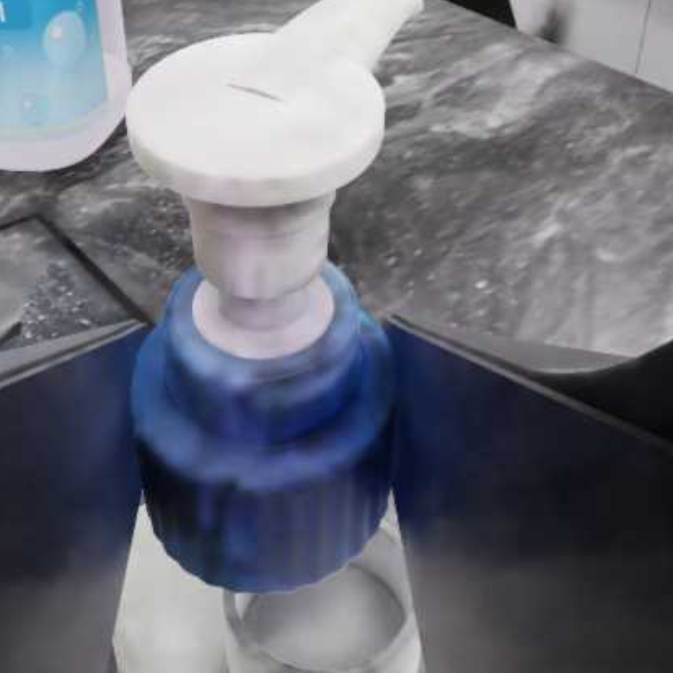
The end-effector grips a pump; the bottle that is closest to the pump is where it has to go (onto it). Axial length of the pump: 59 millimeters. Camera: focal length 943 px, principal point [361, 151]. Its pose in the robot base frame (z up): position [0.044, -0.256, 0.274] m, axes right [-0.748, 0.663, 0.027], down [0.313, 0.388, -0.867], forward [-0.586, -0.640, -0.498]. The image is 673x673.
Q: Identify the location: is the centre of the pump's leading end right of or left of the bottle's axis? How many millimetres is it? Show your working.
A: Leading end at [270, 480], bottle at [324, 583]
Gap along the axis ≈ 15.9 mm
Pushed straight on, it lands at [272, 563]
Its miss has a component of 51.5 px left
Scale that way ≈ 7.59 px/mm
Offset = 51.5 / 7.59 = 6.8 mm
Final answer: Left, 6.8 mm
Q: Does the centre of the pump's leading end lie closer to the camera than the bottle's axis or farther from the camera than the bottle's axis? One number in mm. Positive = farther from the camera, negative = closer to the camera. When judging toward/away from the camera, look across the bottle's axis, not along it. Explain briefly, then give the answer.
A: Leading end at [270, 480], bottle at [324, 583]
Gap along the axis ≈ 15.9 mm
Pushed straight on, it lands at [272, 563]
Its miss has a component of 21.7 px farther from the camera
Scale that way ≈ 6.7 px/mm
Offset = 21.7 / 6.7 = 3.2 mm
Final answer: +3.2
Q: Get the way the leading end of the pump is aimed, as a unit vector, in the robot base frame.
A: [-0.07, -0.10, -0.99]
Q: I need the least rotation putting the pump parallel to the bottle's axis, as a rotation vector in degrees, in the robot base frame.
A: [6, -4, 0]
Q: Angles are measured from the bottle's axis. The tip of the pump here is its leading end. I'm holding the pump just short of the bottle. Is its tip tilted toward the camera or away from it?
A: Away from the camera.
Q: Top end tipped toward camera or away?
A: toward
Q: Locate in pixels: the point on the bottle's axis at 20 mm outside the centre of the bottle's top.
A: [325, 477]
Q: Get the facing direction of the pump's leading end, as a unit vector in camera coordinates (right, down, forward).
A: [-0.04, 0.80, 0.60]
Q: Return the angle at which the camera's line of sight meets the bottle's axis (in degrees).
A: 35°
